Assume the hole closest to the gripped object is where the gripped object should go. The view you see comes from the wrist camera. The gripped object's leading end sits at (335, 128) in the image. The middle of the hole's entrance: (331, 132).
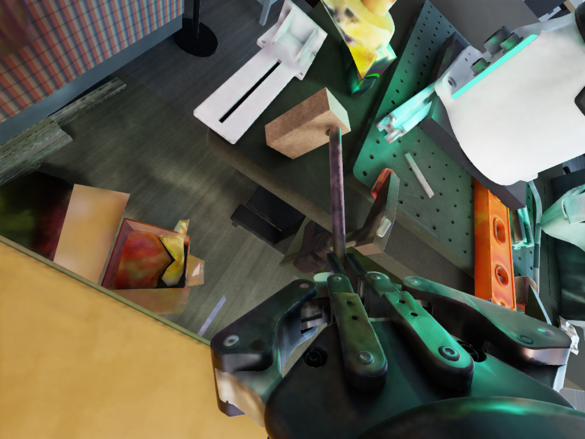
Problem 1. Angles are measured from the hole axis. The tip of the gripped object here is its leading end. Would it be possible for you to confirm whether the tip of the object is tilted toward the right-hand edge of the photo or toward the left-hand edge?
It is tilted toward the right-hand edge.
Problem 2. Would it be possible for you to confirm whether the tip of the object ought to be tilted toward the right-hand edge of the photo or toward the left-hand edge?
It ought to be tilted toward the left-hand edge.
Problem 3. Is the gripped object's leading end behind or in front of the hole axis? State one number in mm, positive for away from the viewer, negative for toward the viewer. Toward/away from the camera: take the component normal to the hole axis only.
-8.5
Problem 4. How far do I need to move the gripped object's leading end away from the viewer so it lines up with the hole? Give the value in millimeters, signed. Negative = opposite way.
8.5
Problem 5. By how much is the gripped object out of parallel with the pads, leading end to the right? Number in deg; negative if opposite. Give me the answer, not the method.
1
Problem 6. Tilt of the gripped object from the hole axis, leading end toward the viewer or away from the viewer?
Toward
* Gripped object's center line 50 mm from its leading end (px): (337, 191)
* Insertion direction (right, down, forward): [-0.12, -0.96, 0.25]
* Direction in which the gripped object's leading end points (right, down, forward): [-0.01, -0.99, 0.13]
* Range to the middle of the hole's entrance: 20.8 cm
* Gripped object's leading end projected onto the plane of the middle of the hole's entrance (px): (334, 124)
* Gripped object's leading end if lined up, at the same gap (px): (332, 135)
